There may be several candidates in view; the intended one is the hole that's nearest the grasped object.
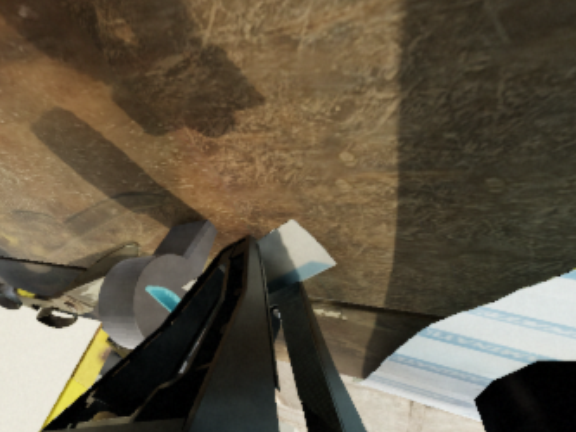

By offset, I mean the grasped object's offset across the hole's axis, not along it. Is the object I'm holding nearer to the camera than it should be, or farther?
It's nearer than it should be.
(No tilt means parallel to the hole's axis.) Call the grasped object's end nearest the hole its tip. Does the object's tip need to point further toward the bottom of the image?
No
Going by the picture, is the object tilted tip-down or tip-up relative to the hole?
tip-down
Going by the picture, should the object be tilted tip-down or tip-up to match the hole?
tip-up
